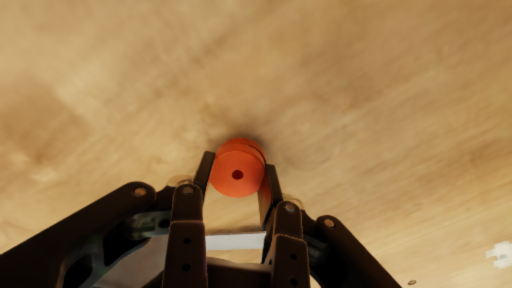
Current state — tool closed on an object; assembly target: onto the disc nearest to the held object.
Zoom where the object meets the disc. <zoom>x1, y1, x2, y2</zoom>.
<zoom>180, 120, 280, 220</zoom>
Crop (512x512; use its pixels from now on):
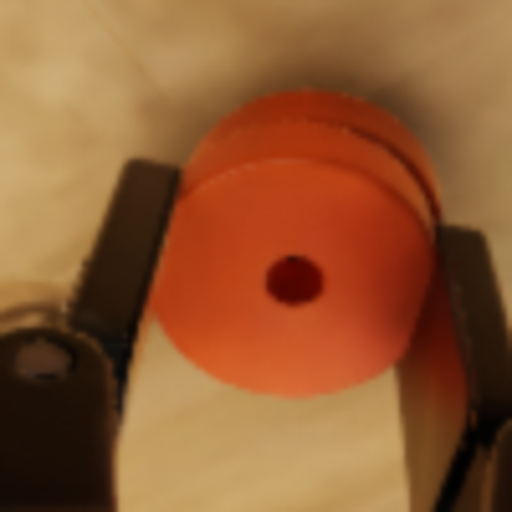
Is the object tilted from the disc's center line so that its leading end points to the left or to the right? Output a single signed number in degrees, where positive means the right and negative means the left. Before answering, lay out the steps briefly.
Leading end at (296, 241)
10 mm back along its center line: (293, 285)
If it were straight, that would be at (292, 286)
The difference has a component of 1.0 px to the right
At about 8.11 px/mm, that's 1.0 / 8.11 = 0.1 mm
Its rear end leans asin(0.1 / 10) = 1° that way, so its leading end points to the left
Answer: -1
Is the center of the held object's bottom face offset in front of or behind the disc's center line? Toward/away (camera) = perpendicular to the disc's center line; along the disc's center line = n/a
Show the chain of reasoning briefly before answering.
Leading end at (296, 241), disc at (309, 241)
Gap along the axis ≈ 2.5 mm
Pushed straight on, it lands at (297, 230)
Its miss has a component of 9.9 px toward the viewer
Scale that way ≈ 6.25 px/mm
Offset = 9.9 / 6.25 = 1.6 mm
Answer: In front
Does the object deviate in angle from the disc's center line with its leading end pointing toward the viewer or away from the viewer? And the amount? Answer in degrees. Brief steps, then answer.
If it were straight, the object would be seen about 34° from end-on
It's seen about 33° from end-on
Its rear end leans 34 - 33 = 1° toward the viewer, so its leading end points away from the viewer
Answer: 1° away
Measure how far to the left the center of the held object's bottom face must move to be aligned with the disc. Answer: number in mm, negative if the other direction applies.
-1.7
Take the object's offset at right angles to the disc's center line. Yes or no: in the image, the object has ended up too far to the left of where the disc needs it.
Yes
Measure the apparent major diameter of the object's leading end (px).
277
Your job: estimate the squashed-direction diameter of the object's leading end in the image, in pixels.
233
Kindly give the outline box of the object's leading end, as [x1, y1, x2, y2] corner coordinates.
[156, 118, 433, 351]
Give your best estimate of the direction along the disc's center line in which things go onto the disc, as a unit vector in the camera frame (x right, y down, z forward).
[-0.03, -0.47, 0.88]
